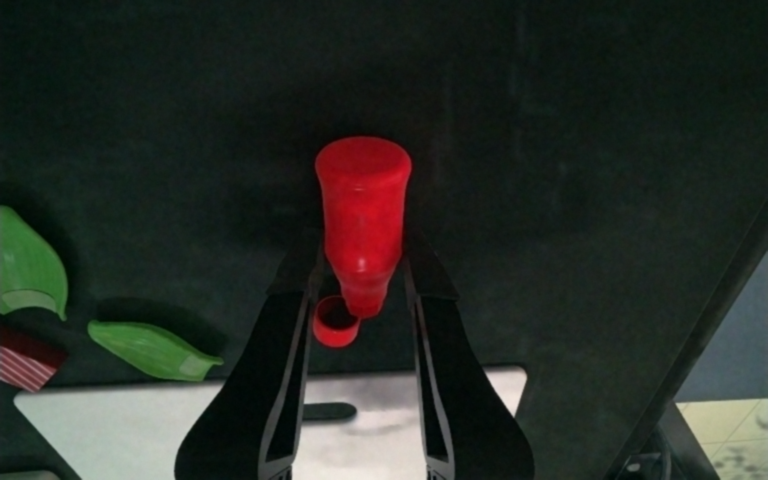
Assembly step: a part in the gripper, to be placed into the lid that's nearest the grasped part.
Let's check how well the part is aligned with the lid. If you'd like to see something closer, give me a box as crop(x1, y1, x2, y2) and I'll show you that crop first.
crop(270, 210, 430, 370)
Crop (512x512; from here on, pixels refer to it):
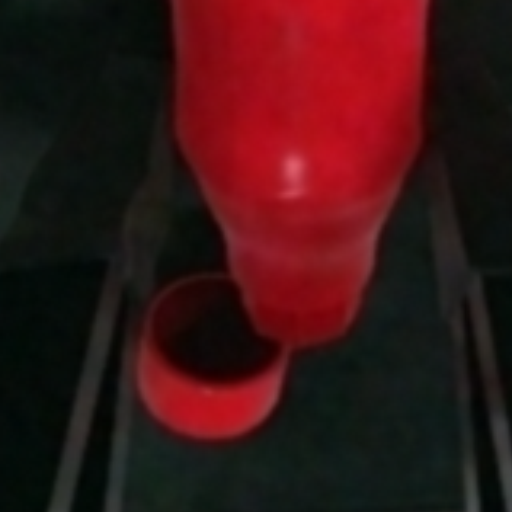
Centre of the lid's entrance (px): x=218, y=328
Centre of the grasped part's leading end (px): x=301, y=301
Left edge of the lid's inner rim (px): x=156, y=314
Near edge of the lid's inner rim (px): x=205, y=379
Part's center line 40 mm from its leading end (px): x=300, y=71
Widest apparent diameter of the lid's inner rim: 125 px
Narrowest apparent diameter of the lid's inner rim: 100 px
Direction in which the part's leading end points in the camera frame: [-0.03, 0.76, 0.65]
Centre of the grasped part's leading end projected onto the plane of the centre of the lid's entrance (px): x=293, y=335
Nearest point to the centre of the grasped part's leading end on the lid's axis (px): x=225, y=294
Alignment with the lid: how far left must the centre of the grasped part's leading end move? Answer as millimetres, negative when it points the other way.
10.2
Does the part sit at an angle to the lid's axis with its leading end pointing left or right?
Right
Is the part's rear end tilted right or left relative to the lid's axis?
Left
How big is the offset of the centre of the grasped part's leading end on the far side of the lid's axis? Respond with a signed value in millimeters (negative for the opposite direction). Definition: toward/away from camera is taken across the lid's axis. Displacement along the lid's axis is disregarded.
1.6
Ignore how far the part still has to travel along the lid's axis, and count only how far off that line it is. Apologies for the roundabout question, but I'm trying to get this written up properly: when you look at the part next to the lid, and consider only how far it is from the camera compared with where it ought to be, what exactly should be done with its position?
Move it closer to the camera
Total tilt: 10°
